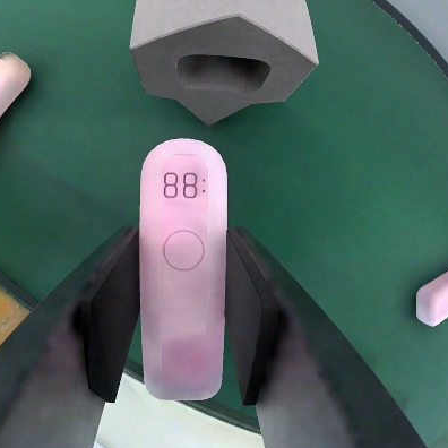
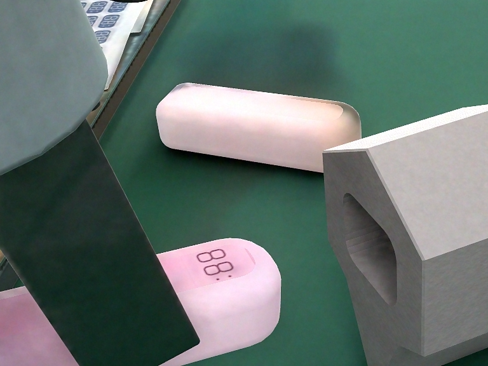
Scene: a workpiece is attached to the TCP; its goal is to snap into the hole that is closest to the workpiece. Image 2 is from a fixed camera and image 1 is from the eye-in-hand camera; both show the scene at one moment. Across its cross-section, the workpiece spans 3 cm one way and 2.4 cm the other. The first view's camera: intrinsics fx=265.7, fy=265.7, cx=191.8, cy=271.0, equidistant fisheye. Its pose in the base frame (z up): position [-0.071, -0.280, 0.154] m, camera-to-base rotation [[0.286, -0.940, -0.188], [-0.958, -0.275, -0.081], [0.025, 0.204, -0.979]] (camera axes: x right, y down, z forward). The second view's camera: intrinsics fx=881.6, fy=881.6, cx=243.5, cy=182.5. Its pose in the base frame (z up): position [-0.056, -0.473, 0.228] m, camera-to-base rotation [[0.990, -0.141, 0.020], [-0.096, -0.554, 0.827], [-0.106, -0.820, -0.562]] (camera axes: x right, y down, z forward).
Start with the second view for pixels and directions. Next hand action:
Tilt the workpiece's tail end 4 degrees toward the bottom of the picture and 4 degrees away from the viewer, pivoting on its leading end. Move the workpiece 17.4 mm toward the viewer. Then push it straight in.
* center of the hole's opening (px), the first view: x=221, y=75
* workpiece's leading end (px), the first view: x=184, y=145
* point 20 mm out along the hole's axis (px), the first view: x=222, y=123
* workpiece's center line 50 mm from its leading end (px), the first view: x=182, y=278
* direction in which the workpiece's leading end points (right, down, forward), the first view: [0.01, -0.99, -0.11]
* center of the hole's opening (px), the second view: x=369, y=248
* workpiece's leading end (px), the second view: x=275, y=281
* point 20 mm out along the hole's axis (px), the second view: x=305, y=270
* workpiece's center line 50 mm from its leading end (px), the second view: x=112, y=323
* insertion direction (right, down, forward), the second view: [0.93, -0.29, 0.25]
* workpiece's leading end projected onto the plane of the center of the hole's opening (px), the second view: x=350, y=255
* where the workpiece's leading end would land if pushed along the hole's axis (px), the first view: x=185, y=87
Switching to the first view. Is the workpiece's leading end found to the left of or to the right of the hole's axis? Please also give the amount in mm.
left, 13.4 mm
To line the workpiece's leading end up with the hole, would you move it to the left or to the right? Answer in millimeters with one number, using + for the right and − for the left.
13.4
